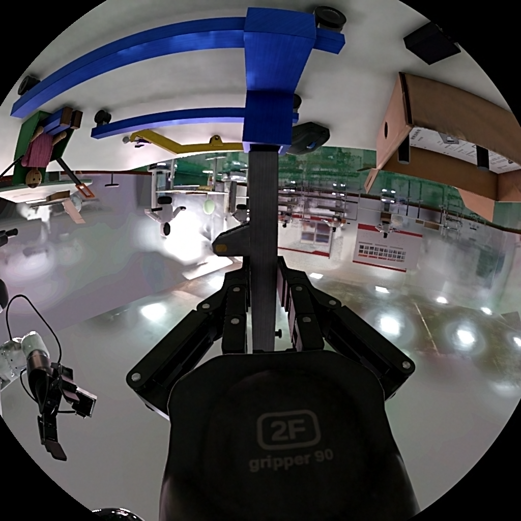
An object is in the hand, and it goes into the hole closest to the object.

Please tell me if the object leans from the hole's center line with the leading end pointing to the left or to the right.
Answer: Left
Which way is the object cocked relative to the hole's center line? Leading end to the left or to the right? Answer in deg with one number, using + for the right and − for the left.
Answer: -4
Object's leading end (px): (262, 152)
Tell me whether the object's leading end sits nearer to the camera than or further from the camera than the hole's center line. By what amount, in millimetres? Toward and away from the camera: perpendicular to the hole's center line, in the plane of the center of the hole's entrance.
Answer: Hard to tell from this view: somewhere between 8.0 mm nearer and 5.0 mm further. A closer look or another angle would help.
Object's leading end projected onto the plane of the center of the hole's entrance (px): (263, 148)
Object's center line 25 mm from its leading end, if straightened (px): (260, 186)
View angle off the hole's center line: 75°
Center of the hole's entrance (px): (265, 148)
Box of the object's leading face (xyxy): [248, 150, 278, 155]
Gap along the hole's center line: 3.8 mm
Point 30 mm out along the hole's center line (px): (262, 188)
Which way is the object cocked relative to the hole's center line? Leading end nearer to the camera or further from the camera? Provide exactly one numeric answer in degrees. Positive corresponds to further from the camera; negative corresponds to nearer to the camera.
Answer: -3
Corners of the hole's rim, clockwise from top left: (250, 143), (282, 146), (278, 153), (250, 151)
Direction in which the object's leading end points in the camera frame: [0.00, -0.95, -0.33]
